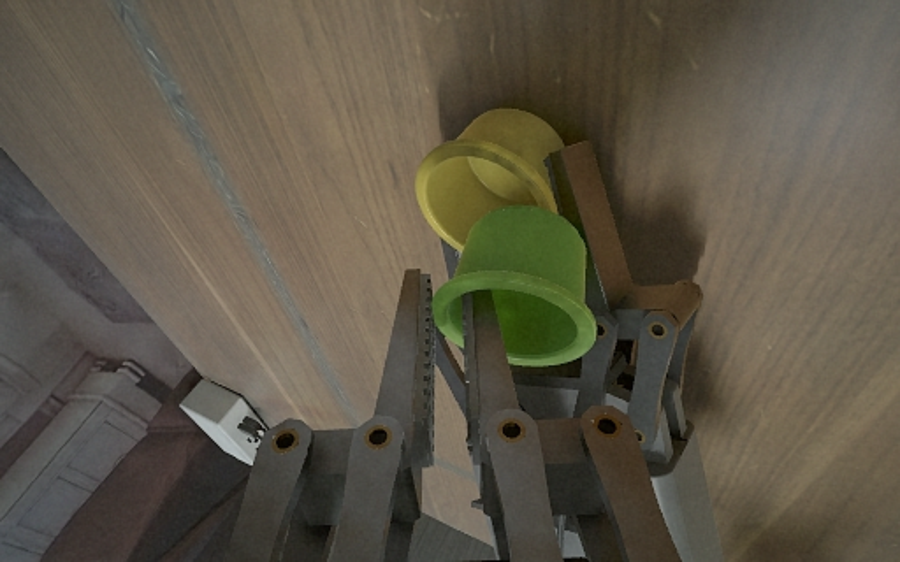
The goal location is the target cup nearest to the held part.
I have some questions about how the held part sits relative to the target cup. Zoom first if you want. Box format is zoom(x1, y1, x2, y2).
zoom(250, 60, 670, 480)
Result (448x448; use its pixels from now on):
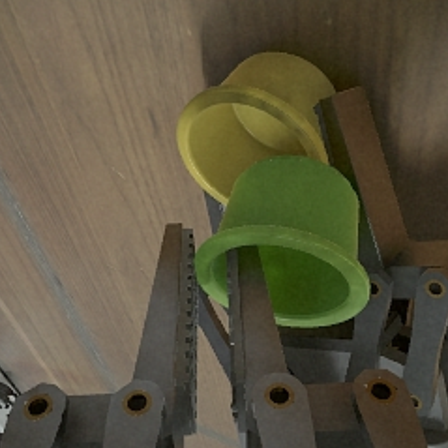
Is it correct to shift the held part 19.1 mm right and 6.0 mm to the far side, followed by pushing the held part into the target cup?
Not yet. That move goes the wrong way. Swing the held part's rear end 14° left, pivoting on its leading end. Move the held part 19.1 mm left and 6.0 mm to the far side. Then slide it straight in.
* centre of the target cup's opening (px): [247, 161]
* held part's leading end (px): [295, 194]
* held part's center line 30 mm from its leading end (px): [280, 273]
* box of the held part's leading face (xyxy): [239, 154, 353, 228]
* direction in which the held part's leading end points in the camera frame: [0.23, -0.81, 0.54]
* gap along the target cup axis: 6.9 mm
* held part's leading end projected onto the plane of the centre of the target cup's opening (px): [303, 180]
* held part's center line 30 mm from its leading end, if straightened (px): [258, 262]
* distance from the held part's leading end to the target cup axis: 20.0 mm
